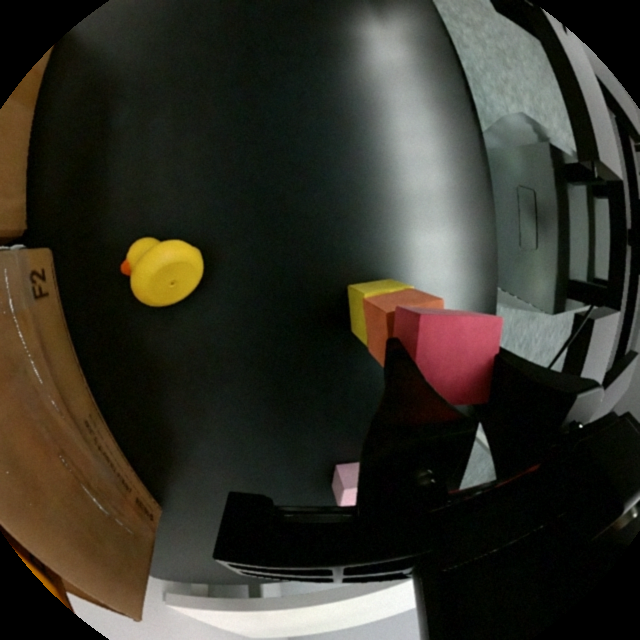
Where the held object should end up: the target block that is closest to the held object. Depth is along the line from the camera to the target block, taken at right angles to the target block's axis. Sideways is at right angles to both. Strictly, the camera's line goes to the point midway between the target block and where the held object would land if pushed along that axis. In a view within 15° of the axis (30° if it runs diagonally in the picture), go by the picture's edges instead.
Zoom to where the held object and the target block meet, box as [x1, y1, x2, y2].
[330, 270, 480, 420]
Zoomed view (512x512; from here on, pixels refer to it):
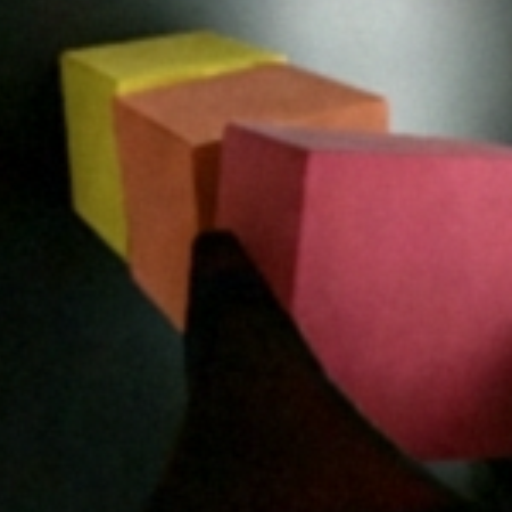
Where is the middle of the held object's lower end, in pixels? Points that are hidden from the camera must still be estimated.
x=331, y=250
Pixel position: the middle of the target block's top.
x=302, y=232
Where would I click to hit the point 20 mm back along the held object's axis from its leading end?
x=387, y=284
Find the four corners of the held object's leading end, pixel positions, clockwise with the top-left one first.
x=222, y=120, x=453, y=137, x=421, y=364, x=197, y=363
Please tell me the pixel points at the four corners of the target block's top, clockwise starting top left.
x=187, y=144, x=392, y=95, x=394, y=304, x=206, y=366
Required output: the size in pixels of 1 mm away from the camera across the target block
5.2
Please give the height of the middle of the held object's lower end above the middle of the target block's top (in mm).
7.4
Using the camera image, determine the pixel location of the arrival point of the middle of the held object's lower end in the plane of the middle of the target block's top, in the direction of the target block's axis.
x=305, y=233
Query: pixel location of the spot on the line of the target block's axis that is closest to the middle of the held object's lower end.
x=328, y=249
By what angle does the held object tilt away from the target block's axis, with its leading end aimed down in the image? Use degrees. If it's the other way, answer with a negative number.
1
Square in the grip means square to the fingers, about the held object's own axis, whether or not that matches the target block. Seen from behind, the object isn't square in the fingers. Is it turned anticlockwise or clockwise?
clockwise
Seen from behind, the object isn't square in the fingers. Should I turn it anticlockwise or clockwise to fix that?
anticlockwise
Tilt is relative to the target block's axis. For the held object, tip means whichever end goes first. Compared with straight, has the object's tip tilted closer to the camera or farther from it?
Farther from the camera.
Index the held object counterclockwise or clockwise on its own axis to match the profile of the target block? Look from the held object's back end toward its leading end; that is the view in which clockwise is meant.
counterclockwise
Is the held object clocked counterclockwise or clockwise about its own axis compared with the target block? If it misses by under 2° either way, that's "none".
clockwise
